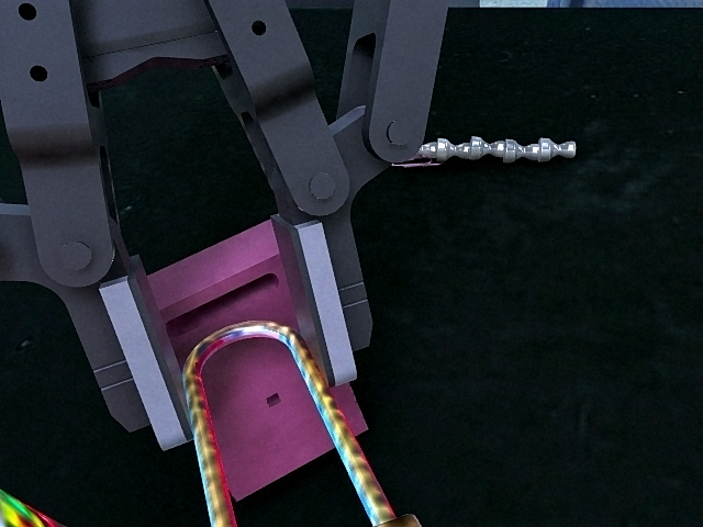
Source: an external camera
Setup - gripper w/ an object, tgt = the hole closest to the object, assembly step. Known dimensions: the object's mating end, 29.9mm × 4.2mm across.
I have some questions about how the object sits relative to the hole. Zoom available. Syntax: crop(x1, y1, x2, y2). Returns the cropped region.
crop(80, 187, 420, 527)
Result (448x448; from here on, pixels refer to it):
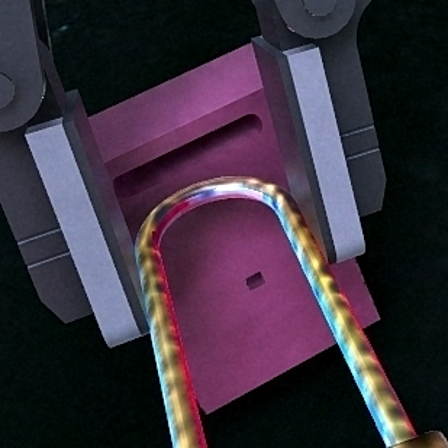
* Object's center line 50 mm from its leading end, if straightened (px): (275, 370)
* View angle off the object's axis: 36 degrees
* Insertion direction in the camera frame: [-0.38, -0.43, 0.82]
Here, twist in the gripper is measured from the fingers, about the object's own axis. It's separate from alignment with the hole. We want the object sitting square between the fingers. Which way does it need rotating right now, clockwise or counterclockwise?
It needs rotating counterclockwise, by 2°.
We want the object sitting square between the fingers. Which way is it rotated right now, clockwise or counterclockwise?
Right now it's rotated clockwise, by 2°.
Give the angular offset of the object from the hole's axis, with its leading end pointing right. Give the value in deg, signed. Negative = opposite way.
0
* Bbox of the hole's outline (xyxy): [106, 109, 266, 202]
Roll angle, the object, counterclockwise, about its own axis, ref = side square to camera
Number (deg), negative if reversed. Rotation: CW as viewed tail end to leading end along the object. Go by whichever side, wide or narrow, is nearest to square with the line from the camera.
-6
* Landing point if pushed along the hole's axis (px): (197, 177)
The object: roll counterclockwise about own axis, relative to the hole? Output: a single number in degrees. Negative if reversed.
-10
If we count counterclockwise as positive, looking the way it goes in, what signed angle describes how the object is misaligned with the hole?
-10°
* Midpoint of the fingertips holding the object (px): (224, 243)
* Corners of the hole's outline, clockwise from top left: (106, 181), (256, 109), (266, 131), (119, 202)
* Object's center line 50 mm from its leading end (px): (279, 378)
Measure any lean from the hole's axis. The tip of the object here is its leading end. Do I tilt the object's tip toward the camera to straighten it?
No.
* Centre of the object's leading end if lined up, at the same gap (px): (192, 164)
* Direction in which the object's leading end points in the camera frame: [-0.39, -0.46, 0.80]
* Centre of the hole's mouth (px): (188, 155)
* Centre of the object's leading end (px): (200, 186)
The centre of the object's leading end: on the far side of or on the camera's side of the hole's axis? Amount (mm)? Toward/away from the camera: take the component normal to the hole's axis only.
Far side, 5.5 mm
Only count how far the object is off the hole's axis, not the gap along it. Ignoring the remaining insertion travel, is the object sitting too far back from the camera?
Yes.
